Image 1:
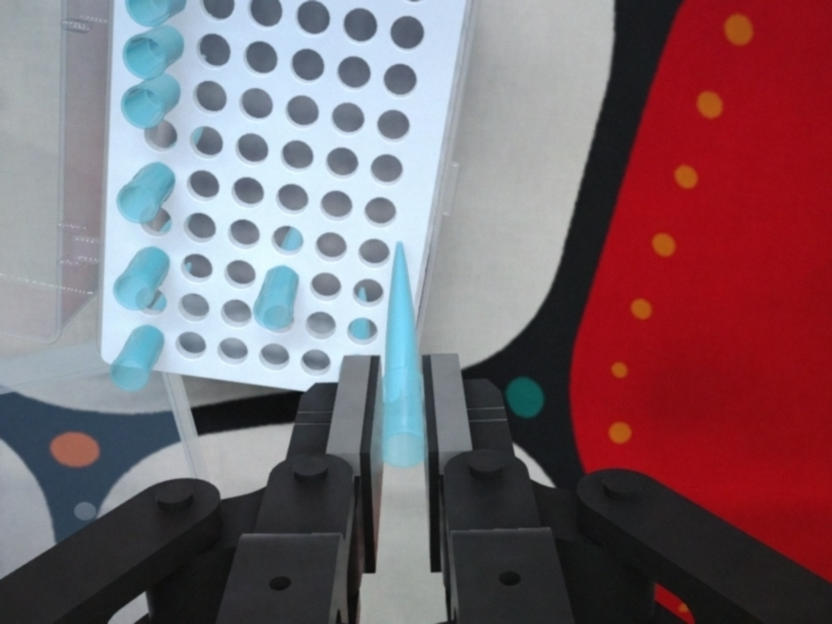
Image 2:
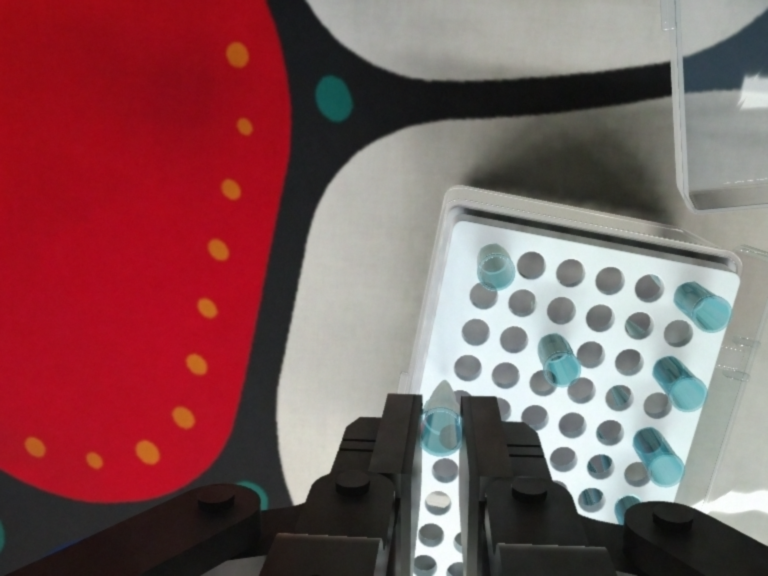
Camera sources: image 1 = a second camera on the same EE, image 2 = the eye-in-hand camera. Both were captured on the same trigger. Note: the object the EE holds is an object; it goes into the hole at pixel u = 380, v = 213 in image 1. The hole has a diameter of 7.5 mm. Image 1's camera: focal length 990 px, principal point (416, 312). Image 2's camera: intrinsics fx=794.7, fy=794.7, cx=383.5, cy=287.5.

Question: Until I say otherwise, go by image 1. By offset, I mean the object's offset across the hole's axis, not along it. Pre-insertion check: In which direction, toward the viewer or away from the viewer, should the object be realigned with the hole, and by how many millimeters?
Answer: Toward the viewer, 6.4 mm
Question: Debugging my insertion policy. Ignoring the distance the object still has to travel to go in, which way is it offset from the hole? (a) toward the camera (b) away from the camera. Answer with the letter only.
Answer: b
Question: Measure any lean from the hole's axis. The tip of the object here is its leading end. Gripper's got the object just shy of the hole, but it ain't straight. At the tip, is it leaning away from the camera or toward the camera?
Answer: Toward
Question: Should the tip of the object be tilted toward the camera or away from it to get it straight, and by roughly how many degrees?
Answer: Away from the camera, 13°
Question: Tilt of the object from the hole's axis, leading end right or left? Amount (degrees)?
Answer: 2° left
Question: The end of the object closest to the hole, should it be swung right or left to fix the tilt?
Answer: It should be swung right.
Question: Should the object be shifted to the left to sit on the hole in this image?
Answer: Yes
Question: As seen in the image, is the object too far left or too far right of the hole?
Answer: Too far right
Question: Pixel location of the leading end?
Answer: (399, 243)
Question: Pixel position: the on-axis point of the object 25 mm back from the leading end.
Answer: (400, 303)
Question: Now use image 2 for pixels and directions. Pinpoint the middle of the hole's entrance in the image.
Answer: (460, 403)
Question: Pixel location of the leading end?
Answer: (444, 382)
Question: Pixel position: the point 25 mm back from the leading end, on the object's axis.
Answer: (443, 395)
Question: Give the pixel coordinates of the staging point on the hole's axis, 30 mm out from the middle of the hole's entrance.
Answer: (462, 449)
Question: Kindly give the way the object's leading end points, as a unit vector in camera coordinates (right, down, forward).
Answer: [0.09, -0.01, 1.00]
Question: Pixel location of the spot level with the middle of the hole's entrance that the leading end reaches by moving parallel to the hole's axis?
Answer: (444, 379)
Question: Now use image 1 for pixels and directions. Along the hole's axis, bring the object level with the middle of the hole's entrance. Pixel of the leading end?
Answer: (399, 240)
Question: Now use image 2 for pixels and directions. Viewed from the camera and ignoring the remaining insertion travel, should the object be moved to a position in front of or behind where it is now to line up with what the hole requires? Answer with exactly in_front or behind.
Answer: behind
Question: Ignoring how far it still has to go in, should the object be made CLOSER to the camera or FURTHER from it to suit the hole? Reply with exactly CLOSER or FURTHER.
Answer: FURTHER
